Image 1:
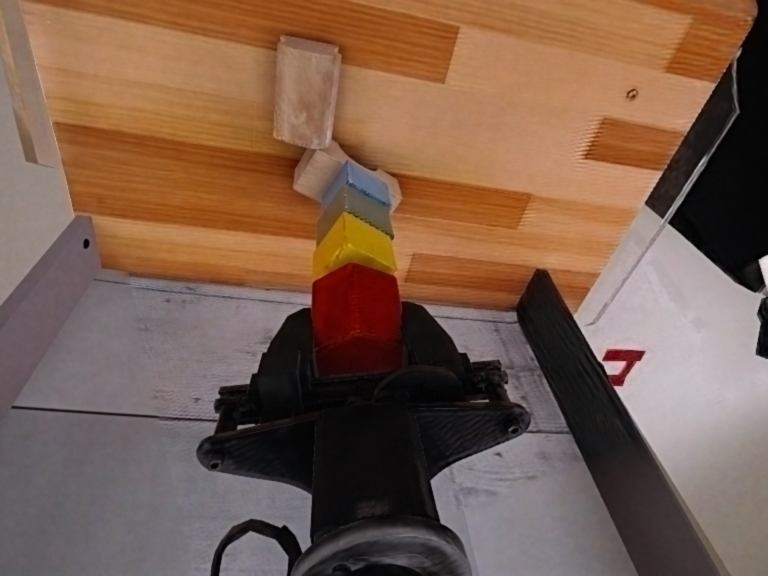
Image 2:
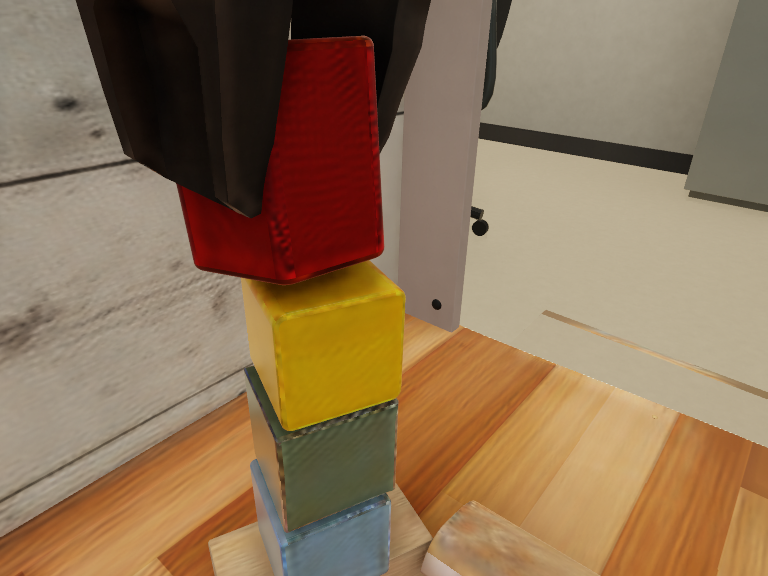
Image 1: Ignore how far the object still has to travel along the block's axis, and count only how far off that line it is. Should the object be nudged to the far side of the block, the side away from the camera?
No
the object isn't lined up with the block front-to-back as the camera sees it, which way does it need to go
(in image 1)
forward, toward the camera
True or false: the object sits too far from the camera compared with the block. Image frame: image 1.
True
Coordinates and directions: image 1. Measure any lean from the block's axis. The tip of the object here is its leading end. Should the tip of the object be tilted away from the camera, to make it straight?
Yes
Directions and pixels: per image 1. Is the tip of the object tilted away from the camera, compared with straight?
No
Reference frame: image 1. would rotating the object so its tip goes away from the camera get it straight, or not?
yes
